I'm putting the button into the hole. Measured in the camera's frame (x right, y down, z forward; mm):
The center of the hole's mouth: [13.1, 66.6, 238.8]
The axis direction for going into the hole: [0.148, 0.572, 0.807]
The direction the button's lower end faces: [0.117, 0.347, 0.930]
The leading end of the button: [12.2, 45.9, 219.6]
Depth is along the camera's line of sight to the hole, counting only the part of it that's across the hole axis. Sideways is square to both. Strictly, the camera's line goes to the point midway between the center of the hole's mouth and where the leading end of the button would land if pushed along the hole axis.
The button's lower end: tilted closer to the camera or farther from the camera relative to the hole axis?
farther

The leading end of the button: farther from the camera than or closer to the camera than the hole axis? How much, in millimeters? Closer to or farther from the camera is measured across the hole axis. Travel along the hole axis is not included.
farther, 5 mm

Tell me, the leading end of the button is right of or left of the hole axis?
right
